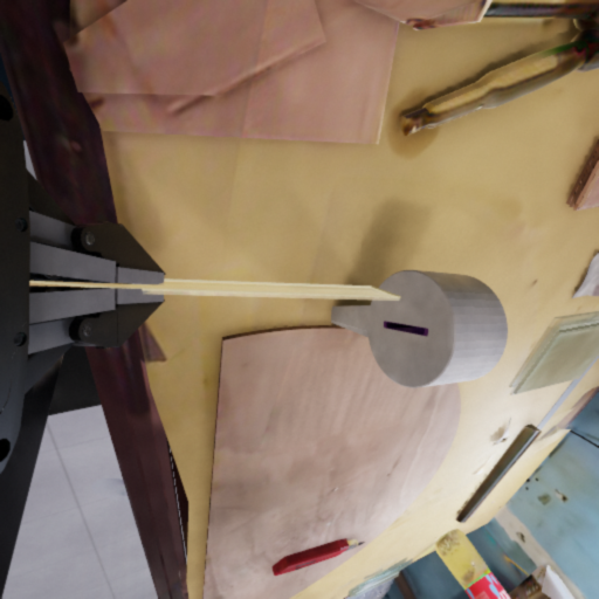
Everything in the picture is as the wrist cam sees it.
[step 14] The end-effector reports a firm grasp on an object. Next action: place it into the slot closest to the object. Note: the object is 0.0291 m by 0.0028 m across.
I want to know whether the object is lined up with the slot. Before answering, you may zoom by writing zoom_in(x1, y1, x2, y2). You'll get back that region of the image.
zoom_in(160, 130, 470, 440)
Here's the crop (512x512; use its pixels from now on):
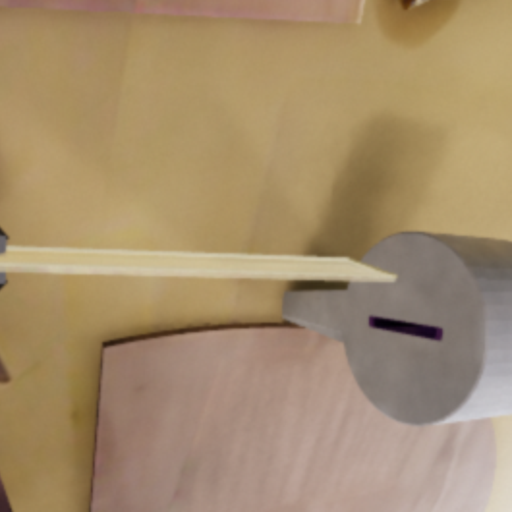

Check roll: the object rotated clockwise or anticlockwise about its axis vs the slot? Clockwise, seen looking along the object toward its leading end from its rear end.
clockwise

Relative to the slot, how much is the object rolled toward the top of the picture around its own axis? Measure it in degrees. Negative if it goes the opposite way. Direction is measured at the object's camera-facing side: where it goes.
-10

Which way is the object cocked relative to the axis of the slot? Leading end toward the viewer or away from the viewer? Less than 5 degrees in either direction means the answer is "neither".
toward

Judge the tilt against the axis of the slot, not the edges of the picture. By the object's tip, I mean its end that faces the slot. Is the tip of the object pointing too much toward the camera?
Yes
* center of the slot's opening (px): (402,327)
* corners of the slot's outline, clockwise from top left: (373,317), (436,327), (435,339), (373,326)
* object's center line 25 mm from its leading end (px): (308,267)
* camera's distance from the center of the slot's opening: 20.3 cm
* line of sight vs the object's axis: 59 degrees
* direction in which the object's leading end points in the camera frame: [0.96, 0.02, 0.28]
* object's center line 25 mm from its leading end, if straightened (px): (315,266)
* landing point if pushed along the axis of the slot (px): (403,270)
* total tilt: 11 degrees
